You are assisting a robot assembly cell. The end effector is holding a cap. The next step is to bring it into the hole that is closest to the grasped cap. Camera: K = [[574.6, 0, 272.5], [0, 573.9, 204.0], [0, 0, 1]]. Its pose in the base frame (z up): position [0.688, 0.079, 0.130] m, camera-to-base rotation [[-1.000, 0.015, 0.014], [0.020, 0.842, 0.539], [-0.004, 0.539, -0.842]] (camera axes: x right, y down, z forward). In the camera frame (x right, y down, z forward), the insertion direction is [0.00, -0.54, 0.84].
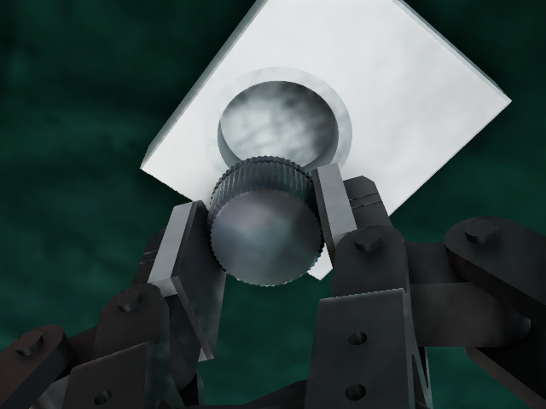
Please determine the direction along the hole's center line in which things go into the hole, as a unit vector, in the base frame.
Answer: [0.00, 0.00, -1.00]
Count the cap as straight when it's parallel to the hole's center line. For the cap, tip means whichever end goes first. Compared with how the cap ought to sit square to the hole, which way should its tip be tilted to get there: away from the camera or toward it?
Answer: Toward it
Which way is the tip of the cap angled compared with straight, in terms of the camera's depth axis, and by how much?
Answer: Away from the camera, 7°
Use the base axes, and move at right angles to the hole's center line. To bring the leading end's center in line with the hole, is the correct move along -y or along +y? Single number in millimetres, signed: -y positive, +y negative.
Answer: 18.6
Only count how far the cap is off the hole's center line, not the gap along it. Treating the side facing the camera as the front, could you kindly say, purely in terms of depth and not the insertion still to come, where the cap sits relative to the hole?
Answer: Behind it
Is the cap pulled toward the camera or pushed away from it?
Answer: pushed
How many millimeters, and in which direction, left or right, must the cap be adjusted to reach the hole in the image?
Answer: 2.7 mm, right
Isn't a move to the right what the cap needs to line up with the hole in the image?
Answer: Yes
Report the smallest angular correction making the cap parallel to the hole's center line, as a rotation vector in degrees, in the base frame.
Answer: [-7, 0, 0]
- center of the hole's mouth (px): (277, 138)
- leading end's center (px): (266, 207)
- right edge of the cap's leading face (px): (323, 208)
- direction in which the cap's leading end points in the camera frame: [0.00, -0.44, 0.90]
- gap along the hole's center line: 3.5 mm
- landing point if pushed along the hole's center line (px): (266, 200)
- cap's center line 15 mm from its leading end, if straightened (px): (265, 241)
